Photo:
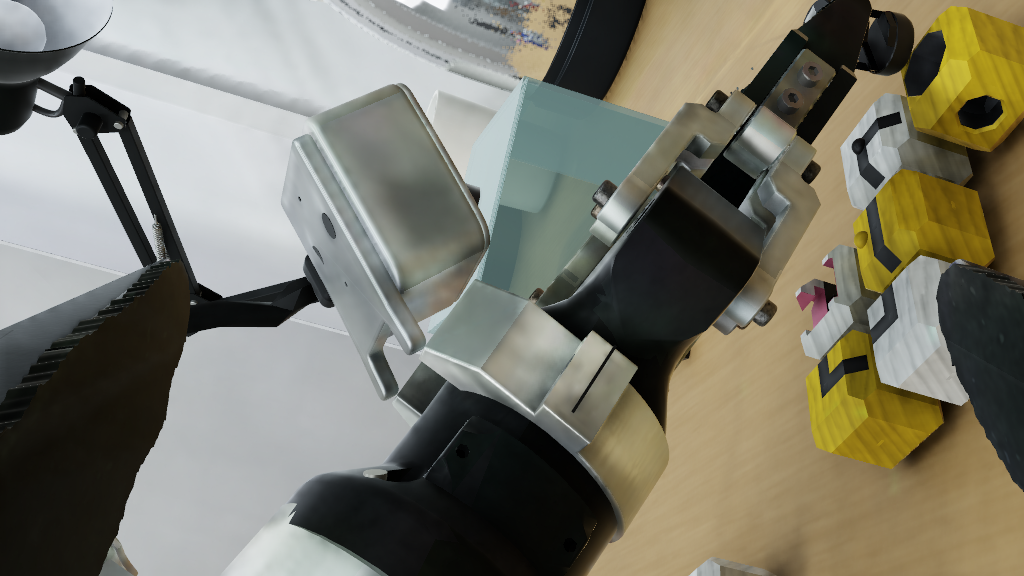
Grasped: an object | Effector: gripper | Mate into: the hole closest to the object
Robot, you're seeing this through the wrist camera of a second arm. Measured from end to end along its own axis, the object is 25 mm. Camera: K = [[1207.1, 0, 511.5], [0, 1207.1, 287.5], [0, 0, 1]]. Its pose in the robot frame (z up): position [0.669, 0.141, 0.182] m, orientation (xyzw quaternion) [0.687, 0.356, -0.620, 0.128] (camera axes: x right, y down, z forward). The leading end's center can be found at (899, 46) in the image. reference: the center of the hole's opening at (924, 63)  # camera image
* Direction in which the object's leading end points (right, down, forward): [0.96, 0.12, 0.24]
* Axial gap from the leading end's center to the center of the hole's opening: 6 mm
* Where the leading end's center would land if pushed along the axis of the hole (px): (917, 52)
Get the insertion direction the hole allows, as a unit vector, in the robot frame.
[0.00, 0.00, -1.00]
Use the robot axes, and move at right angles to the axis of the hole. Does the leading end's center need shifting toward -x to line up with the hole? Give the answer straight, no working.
No
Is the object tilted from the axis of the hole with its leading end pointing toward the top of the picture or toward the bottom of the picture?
Up
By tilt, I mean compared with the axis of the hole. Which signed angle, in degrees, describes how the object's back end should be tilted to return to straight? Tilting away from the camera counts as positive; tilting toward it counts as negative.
+5°
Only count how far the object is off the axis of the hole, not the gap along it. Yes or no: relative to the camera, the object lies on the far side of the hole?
Yes
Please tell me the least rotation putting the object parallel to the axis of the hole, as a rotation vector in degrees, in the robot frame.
[-5, -7, 0]
